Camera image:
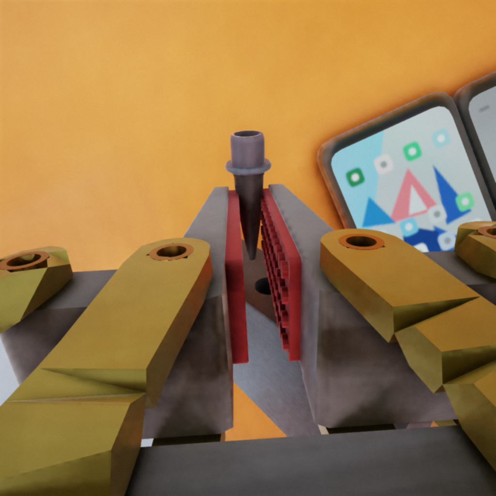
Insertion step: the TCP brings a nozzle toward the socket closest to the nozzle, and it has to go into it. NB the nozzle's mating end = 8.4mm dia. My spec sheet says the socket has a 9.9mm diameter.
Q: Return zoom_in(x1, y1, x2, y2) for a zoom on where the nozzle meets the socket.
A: zoom_in(170, 160, 310, 300)
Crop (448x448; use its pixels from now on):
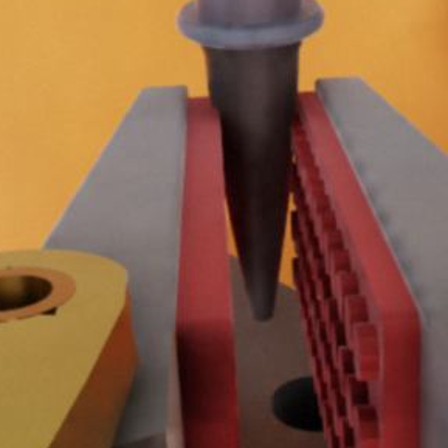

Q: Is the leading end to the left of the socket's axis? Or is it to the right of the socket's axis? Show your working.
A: Leading end at (262, 317), socket at (316, 403)
Gap along the axis ≈ 8.7 mm
Pushed straight in, it lands at (264, 384)
Its miss has a component of 51.6 px left
Scale that way ≈ 9.11 px/mm
Offset = 51.6 / 9.11 = 5.7 mm
Final answer: left

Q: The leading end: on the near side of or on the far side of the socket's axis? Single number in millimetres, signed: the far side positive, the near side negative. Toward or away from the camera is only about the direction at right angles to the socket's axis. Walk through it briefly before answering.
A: Leading end at (262, 317), socket at (316, 403)
Gap along the axis ≈ 8.7 mm
Pushed straight in, it lands at (264, 384)
Its miss has a component of 19.3 px to the far side
Scale that way ≈ 5.43 px/mm
Offset = 19.3 / 5.43 = 3.6 mm
Final answer: 3.6

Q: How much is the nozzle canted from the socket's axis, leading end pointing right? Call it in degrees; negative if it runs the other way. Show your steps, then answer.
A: Leading end at (262, 317)
30 mm back along its center line: (251, 46)
If it were straight, that would be at (255, 45)
The difference has a component of 4.2 px left
At about 10.74 px/mm, that's 4.2 / 10.74 = 0.4 mm
Its back end leans asin(0.4 / 30) = 1° that way, so its leading end points right
Final answer: 1
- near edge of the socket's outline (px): (317, 432)
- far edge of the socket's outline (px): (314, 376)
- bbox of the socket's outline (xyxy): [270, 376, 362, 431]
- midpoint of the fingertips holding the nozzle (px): (257, 202)
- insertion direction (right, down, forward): [0.03, 0.86, 0.51]
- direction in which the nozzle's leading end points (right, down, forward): [0.04, 0.86, 0.51]
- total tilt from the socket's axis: 1°
